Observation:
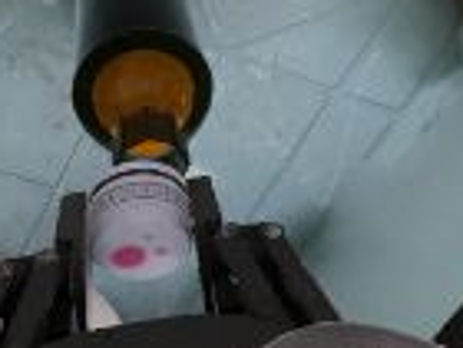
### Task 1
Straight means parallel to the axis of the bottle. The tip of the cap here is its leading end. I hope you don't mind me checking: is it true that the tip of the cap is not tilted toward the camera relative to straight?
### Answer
No
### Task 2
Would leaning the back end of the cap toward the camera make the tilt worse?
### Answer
No
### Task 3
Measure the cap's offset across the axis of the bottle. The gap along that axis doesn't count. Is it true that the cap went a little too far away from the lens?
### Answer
Yes
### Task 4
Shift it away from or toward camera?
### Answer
Toward
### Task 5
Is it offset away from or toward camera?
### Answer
Away
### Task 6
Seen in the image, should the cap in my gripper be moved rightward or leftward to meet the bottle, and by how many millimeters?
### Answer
Rightward, 4.8 mm
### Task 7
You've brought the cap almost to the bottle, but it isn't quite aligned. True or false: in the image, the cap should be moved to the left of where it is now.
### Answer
False
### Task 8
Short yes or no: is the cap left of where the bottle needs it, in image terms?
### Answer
Yes
